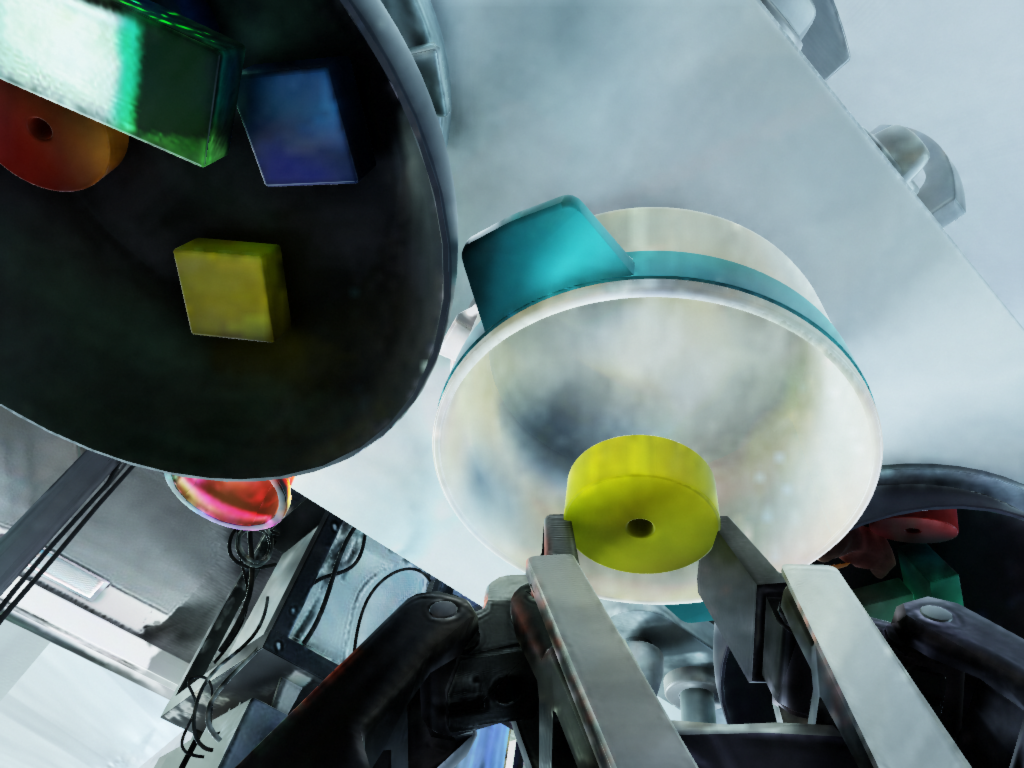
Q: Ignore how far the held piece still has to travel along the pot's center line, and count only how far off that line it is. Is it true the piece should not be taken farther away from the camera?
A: No
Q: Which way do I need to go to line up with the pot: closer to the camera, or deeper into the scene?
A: Deeper into the scene.
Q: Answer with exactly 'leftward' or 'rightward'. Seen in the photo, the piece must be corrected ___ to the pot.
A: rightward
